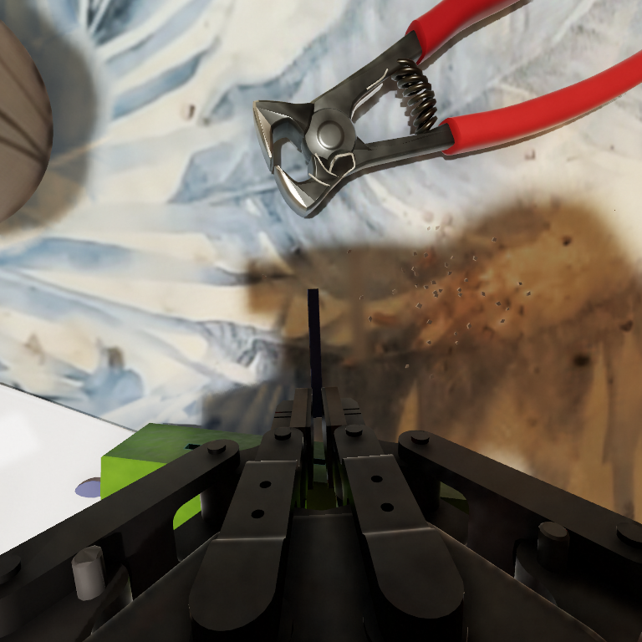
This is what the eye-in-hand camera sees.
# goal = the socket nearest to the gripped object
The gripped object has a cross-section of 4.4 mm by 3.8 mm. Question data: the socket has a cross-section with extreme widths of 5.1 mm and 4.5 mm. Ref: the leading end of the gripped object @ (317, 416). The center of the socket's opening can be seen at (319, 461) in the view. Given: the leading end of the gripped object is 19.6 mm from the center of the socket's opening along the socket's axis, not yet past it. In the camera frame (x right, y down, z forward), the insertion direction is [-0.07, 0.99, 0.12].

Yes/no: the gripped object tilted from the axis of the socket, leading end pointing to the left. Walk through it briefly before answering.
Leading end at (317, 416)
50 mm back along its center line: (312, 293)
If it were straight, that would be at (327, 294)
The difference has a component of 14.3 px to the left
At about 2.53 px/mm, that's 14.3 / 2.53 = 5.7 mm
Its rear end leans asin(5.7 / 50) = 7° that way, so its leading end points to the right
Answer: No

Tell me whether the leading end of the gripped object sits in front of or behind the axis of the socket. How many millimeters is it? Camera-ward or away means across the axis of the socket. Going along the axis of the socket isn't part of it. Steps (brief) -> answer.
Leading end at (317, 416), socket at (319, 461)
Gap along the axis ≈ 19.6 mm
Pushed straight in, it lands at (314, 461)
Its miss has a component of 0.5 px toward the viewer
Scale that way ≈ 1.19 px/mm
Offset = 0.5 / 1.19 = 0.4 mm
Answer: 0.4 mm in front

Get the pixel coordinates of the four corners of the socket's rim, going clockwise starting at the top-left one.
(313, 458), (325, 459), (325, 465), (312, 463)

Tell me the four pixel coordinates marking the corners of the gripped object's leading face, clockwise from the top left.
(312, 415), (322, 414), (323, 417), (312, 418)

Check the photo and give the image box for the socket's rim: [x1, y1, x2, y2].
[312, 458, 325, 465]

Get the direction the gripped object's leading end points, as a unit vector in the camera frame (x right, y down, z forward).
[0.04, 1.00, 0.07]

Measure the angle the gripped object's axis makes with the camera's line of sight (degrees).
71
